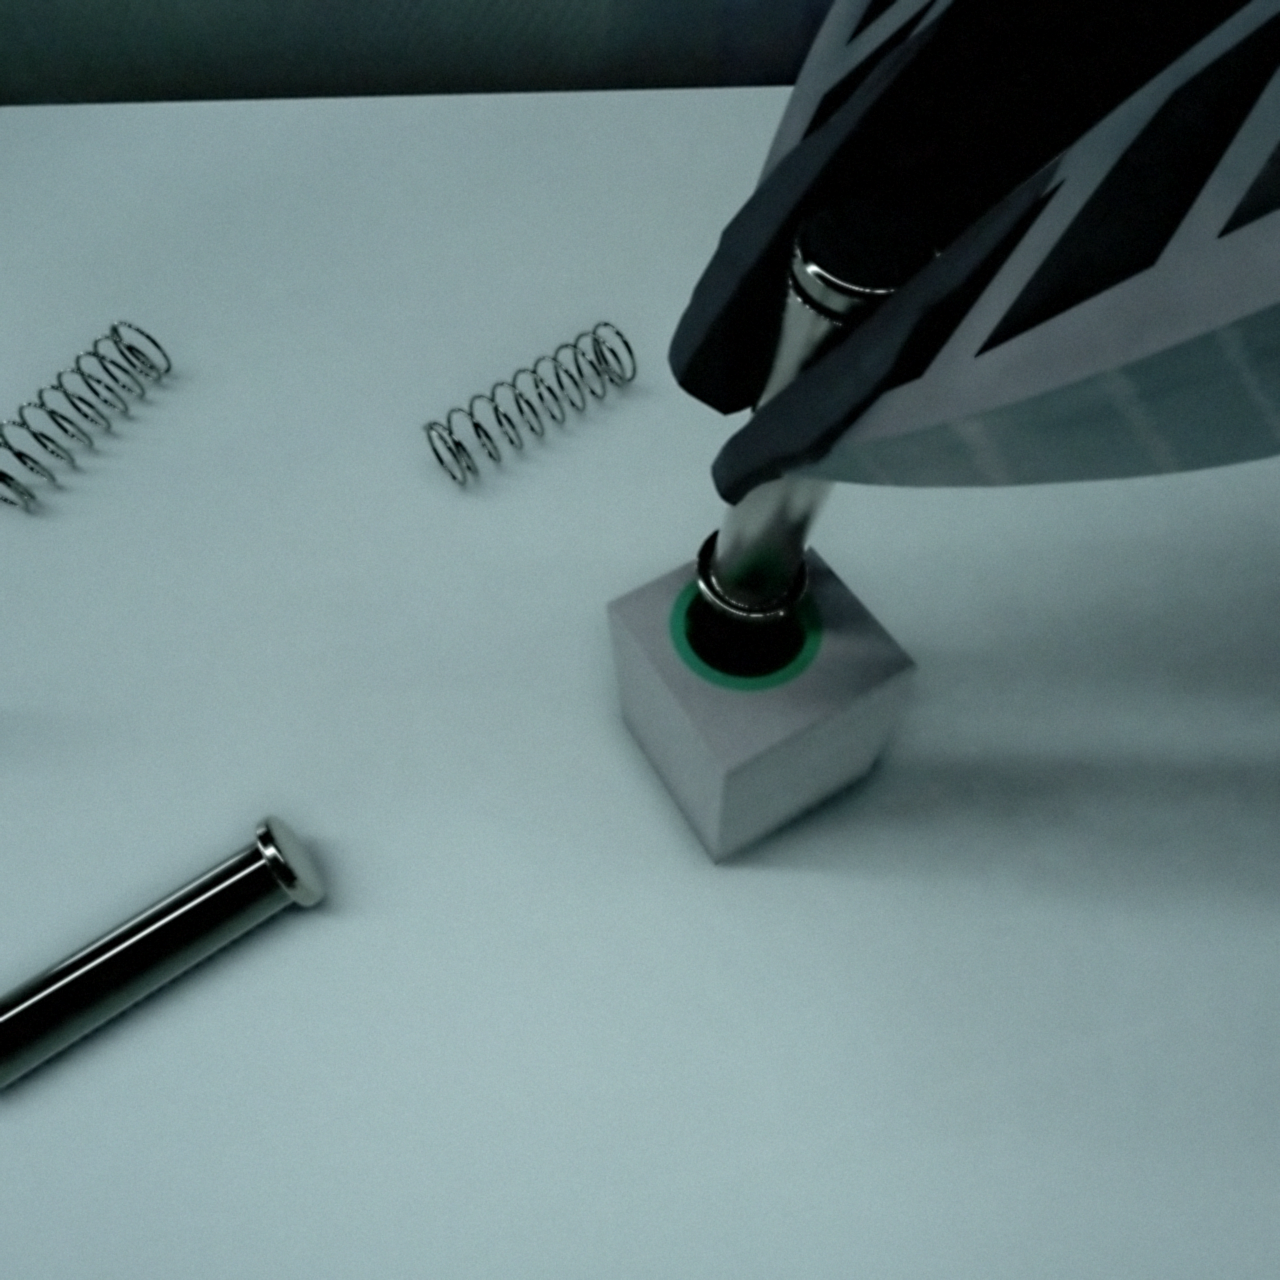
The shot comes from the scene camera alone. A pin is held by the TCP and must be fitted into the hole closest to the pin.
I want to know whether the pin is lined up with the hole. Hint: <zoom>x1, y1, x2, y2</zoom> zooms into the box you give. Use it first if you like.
<zoom>430, 230, 1040, 840</zoom>
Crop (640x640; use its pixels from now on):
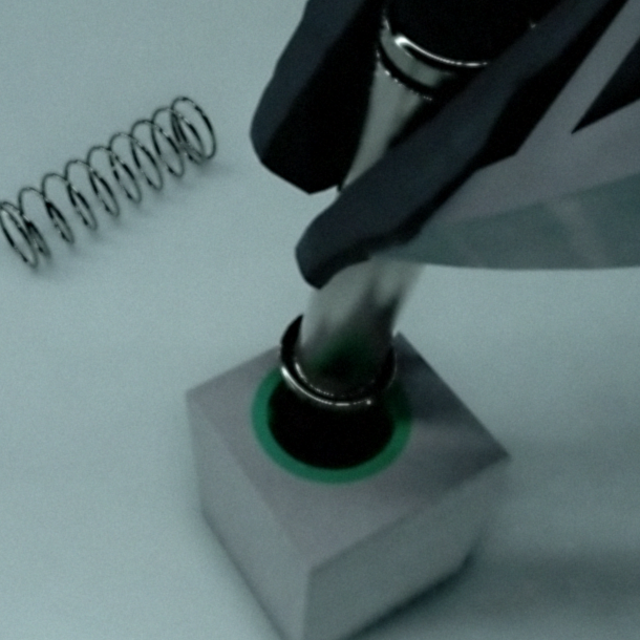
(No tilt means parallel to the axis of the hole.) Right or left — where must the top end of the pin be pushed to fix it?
It must be pushed to the left.
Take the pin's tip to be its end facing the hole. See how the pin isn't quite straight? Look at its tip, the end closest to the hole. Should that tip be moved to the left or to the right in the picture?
Right
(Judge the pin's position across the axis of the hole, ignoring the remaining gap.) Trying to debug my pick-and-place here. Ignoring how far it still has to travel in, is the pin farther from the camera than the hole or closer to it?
Farther
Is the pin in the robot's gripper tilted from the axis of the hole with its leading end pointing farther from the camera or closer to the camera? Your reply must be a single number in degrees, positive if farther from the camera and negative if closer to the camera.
7.5
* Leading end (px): (334, 364)
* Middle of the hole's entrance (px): (331, 413)
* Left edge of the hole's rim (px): (267, 406)
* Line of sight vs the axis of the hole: 33.3 degrees
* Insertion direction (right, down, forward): [0.05, 0.53, 0.85]
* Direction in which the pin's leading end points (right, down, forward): [-0.05, 0.40, 0.92]
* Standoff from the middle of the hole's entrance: 2.5 mm
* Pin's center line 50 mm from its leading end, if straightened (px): (371, 36)
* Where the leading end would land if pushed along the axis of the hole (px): (333, 375)
